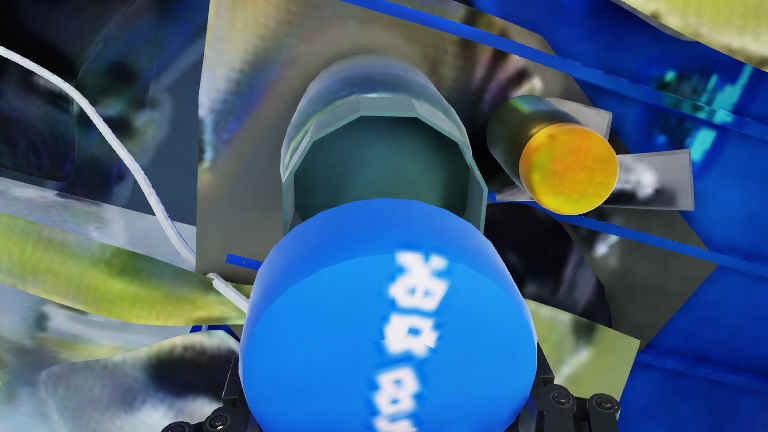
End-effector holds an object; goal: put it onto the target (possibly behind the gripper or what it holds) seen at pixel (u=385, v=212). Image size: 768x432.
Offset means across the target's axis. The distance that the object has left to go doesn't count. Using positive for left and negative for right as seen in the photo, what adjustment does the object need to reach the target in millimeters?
-4.3 mm

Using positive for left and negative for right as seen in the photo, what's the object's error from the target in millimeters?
+4.3 mm

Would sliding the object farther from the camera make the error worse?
Yes

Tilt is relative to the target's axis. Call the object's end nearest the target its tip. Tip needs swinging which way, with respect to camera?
Away from the camera.
